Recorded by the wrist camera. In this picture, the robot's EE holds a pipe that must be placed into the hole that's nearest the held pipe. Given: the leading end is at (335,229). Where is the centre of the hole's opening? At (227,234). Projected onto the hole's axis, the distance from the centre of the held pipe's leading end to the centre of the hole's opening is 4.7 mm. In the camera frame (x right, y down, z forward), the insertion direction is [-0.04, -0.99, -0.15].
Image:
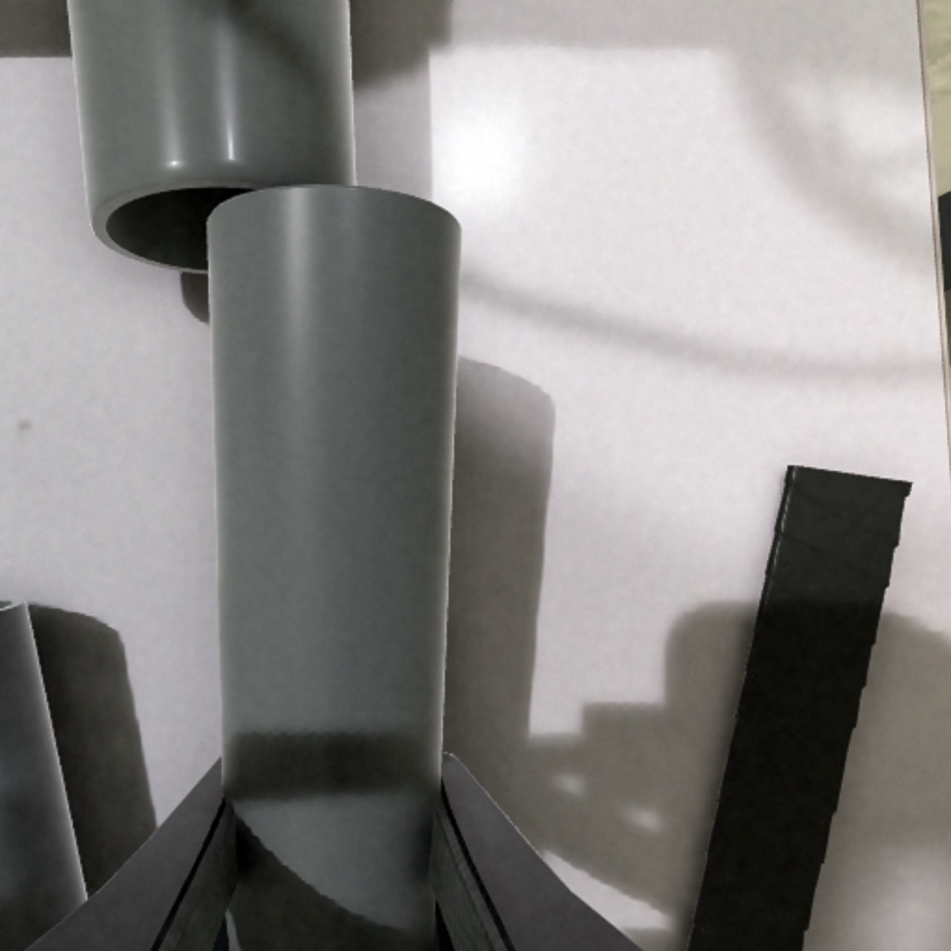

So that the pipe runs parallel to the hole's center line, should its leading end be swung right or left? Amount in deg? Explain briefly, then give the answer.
Leading end at (335,229)
50 mm back along its center line: (332,684)
If it were straight, that would be at (356,690)
The difference has a component of 22.2 px left
At about 8.51 px/mm, that's 22.2 / 8.51 = 2.6 mm
Its back end leans asin(2.6 / 50) = 3° that way, so its leading end points right
Answer: left, 3°

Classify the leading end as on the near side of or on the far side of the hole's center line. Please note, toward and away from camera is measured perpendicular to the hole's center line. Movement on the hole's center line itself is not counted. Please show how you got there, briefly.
Leading end at (335,229), hole at (227,234)
Gap along the axis ≈ 4.7 mm
Pushed straight in, it lands at (333,181)
Its miss has a component of 52.3 px to the near side
Scale that way ≈ 3.45 px/mm
Offset = 52.3 / 3.45 = 15.2 mm
Answer: near side

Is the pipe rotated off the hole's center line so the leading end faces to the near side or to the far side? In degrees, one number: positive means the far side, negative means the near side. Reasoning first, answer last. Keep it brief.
Leading end at (335,229)
50 mm back along its center line: (332,684)
If it were straight, that would be at (356,690)
The difference has a component of 6.8 px to the far side
At about 2.41 px/mm, that's 6.8 / 2.41 = 2.8 mm
Its back end leans asin(2.8 / 50) = 3° that way, so its leading end points to the near side
Answer: -3

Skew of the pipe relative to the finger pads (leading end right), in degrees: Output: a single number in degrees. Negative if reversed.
0
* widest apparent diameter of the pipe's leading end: 255 px
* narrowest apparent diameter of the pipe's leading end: 79 px
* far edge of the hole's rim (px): (236,269)
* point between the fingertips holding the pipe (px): (332,793)
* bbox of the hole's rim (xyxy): [108, 187, 339, 268]
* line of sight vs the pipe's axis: 74°
